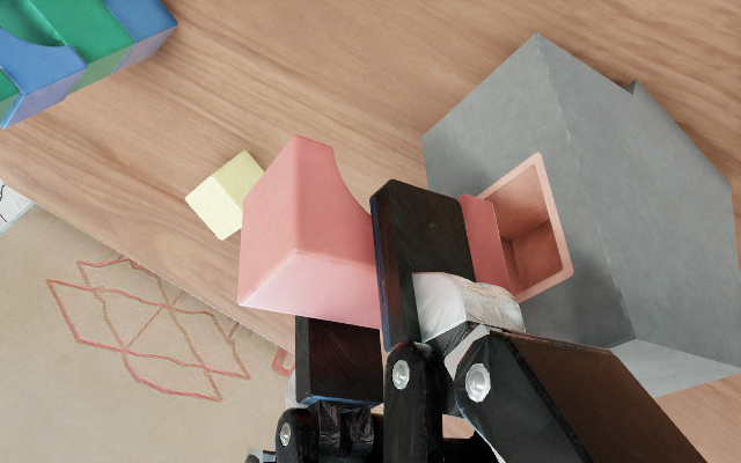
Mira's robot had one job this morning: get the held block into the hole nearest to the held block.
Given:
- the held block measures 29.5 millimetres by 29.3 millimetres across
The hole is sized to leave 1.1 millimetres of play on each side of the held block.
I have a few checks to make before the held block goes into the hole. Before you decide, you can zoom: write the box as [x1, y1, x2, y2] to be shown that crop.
[140, 20, 570, 450]
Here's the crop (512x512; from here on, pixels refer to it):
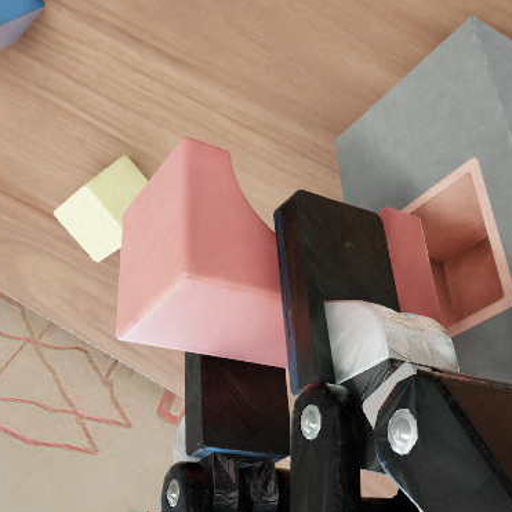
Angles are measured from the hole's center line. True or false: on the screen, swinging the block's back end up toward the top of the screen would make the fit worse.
False
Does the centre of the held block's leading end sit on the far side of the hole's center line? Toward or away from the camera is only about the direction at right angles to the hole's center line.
Yes
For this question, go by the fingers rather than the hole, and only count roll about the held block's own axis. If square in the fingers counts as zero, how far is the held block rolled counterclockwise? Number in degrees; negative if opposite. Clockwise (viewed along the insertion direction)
-1
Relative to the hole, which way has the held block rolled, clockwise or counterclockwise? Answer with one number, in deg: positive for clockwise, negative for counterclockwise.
+1
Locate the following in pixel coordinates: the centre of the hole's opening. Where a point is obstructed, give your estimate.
x=431, y=264
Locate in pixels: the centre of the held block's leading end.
x=388, y=300
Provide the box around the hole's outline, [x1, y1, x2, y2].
[373, 169, 505, 356]
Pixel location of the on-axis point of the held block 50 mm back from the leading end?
x=195, y=251
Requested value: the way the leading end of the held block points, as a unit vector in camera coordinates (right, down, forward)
[0.83, 0.23, 0.51]
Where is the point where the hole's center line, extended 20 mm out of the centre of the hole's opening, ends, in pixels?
x=362, y=240
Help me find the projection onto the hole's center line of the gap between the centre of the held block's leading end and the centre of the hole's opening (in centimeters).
0.14 cm
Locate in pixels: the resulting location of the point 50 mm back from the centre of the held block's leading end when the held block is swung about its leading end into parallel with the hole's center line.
x=198, y=243
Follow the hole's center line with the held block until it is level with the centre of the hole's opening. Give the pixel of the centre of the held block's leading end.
x=393, y=301
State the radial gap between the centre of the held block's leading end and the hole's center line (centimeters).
1.34 cm
